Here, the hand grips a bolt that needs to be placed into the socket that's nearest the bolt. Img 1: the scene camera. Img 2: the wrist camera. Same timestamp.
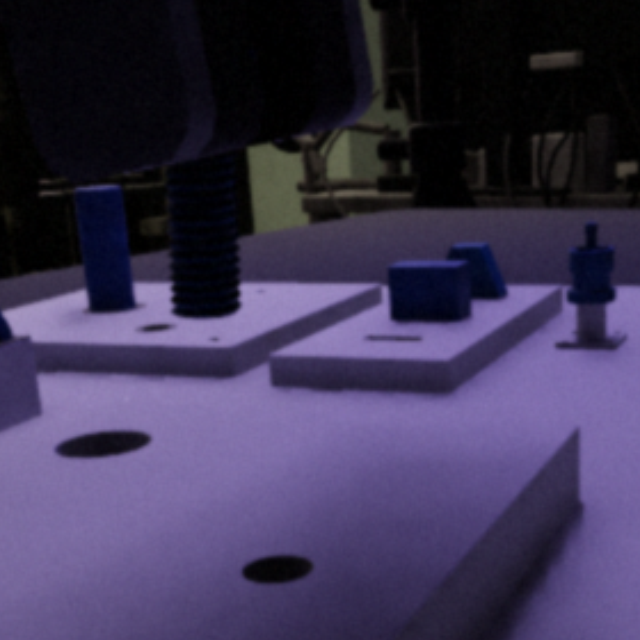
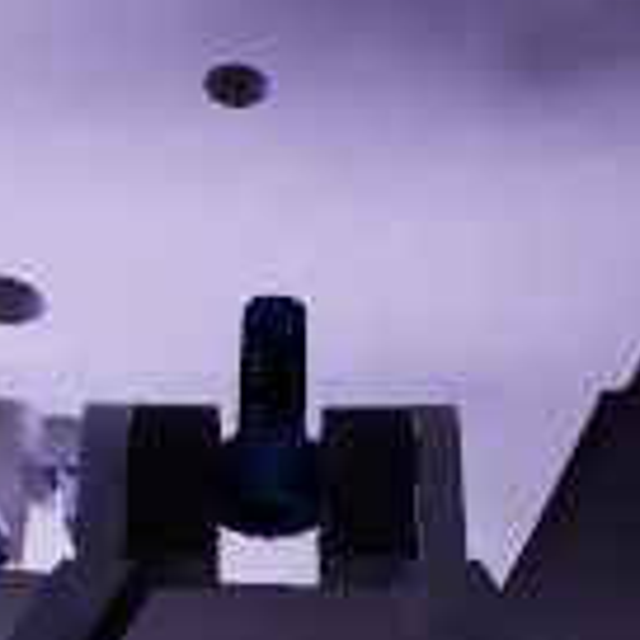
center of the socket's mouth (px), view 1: (277, 568)
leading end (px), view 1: (206, 311)
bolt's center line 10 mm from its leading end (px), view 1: (202, 222)
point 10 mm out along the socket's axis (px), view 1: (270, 494)
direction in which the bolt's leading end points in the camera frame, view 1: [-0.01, 0.93, 0.37]
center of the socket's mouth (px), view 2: (237, 86)
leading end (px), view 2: (274, 310)
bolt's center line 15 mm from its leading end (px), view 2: (271, 415)
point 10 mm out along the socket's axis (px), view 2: (231, 143)
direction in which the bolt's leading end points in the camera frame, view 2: [-0.01, -0.83, 0.55]
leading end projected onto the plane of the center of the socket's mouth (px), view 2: (288, 99)
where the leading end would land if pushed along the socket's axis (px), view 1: (234, 587)
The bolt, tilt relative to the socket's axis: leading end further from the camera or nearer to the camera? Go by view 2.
further
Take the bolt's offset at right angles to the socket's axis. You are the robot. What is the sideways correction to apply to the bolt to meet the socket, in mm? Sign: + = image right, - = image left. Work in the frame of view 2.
-7.1 mm
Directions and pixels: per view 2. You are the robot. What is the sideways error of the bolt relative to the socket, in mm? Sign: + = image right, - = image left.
+7.1 mm
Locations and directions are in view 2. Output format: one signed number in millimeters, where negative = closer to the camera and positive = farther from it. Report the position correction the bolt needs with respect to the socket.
-1.9
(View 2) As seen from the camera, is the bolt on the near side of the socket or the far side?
far
